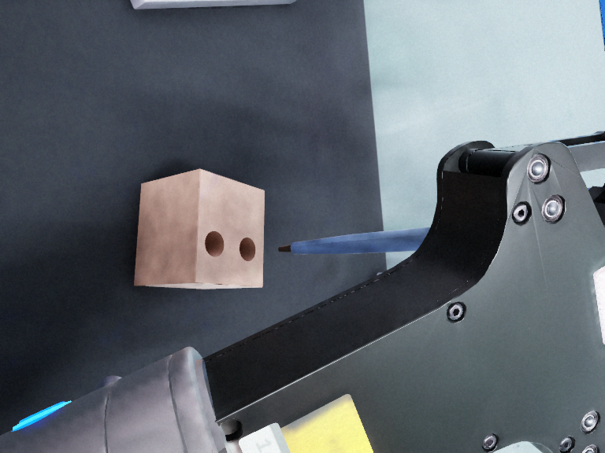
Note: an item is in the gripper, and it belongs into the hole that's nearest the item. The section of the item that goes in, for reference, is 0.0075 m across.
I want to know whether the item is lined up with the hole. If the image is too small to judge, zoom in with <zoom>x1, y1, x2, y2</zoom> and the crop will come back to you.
<zoom>230, 190, 340, 300</zoom>
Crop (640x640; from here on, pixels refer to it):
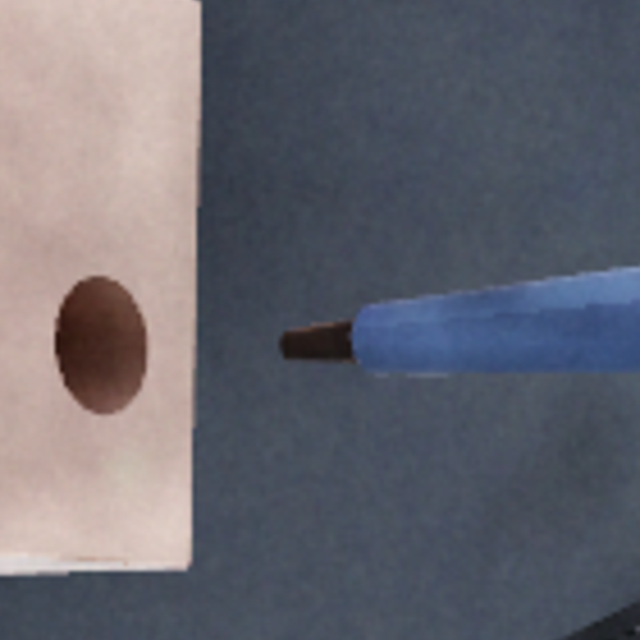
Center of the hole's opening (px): (102, 345)
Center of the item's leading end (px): (289, 346)
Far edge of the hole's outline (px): (148, 341)
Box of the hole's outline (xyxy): [54, 276, 148, 414]
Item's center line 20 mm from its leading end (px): (484, 331)
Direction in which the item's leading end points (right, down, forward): [-0.81, 0.09, 0.58]
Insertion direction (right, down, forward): [-0.82, 0.10, 0.57]

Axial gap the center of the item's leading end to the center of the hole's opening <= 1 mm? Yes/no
No
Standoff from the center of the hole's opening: 18.9 mm
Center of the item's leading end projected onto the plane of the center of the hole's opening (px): (122, 361)

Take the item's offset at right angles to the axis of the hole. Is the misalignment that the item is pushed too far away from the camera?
Yes

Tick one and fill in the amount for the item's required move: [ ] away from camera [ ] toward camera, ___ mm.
Toward camera, 2.4 mm

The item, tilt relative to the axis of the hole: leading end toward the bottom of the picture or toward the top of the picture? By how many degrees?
1° up

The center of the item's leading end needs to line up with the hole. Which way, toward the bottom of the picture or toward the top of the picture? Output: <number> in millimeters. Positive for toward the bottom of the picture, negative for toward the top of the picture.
-1.6

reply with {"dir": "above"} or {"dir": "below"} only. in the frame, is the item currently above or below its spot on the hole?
{"dir": "below"}

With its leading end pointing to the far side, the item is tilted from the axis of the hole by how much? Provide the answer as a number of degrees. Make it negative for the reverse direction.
1

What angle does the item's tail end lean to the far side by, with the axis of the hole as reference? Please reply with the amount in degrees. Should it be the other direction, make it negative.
-1
